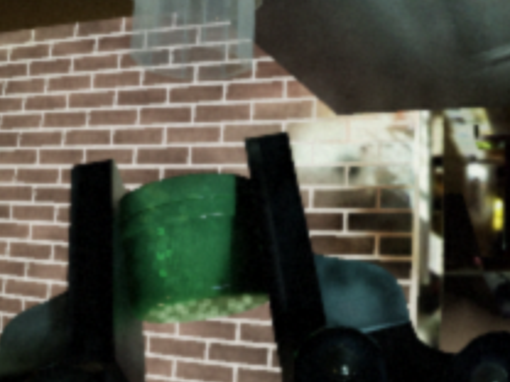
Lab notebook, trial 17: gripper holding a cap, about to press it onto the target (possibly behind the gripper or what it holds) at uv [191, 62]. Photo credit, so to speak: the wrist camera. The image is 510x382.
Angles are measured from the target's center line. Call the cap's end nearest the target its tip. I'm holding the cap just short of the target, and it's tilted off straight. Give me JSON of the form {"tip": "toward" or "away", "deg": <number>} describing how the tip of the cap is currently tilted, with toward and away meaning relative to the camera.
{"tip": "away", "deg": 12}
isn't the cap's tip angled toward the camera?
no
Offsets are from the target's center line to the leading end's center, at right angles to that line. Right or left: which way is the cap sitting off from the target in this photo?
right
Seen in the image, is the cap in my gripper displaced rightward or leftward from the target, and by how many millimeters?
Rightward, 0.7 mm
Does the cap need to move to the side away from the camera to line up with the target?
No
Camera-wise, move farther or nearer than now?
Nearer
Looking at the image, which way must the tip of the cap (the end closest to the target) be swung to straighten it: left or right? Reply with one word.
right
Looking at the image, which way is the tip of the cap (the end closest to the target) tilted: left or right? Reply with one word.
left
